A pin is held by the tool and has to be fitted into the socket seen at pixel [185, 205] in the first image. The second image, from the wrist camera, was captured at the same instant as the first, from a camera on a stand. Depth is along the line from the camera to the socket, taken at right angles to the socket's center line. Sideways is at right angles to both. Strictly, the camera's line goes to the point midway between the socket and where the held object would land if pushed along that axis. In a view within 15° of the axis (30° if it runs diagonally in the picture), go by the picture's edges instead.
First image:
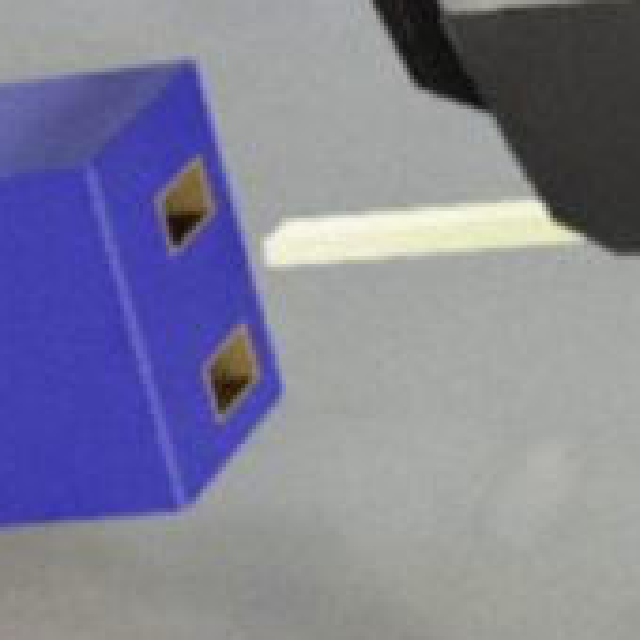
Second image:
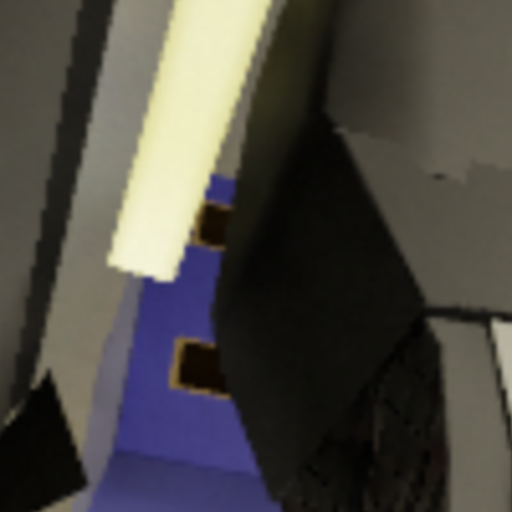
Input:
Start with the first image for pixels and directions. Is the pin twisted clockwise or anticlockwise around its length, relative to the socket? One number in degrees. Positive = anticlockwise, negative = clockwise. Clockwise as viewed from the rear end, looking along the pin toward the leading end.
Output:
-5
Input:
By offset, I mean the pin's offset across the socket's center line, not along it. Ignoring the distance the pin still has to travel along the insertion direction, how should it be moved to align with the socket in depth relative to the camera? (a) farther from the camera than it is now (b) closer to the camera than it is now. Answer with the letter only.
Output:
b
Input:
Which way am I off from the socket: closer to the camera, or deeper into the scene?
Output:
Deeper into the scene.
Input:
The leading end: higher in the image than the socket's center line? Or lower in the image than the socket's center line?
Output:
Lower
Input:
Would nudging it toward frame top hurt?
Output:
No
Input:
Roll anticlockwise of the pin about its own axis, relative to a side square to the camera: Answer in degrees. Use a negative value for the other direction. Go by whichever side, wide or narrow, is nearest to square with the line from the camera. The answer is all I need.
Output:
16
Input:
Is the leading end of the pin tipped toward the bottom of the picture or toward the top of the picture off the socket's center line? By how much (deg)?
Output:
1° up
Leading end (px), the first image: [278, 243]
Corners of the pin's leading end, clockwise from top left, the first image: [262, 242], [288, 220], [293, 244], [267, 266]
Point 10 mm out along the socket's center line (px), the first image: [308, 191]
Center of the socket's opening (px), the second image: [225, 371]
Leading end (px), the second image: [142, 263]
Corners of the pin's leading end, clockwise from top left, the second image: [114, 245], [176, 263], [171, 282], [108, 263]
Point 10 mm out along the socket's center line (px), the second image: [254, 317]
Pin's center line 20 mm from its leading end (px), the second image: [188, 115]
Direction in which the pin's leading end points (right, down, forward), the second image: [-0.13, 0.65, 0.75]
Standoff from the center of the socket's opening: 2 mm
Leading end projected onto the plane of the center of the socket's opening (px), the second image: [138, 277]
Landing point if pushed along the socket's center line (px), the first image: [248, 246]
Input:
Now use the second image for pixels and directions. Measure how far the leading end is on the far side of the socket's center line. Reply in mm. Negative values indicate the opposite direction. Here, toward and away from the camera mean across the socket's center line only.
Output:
5
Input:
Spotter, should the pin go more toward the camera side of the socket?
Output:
Yes
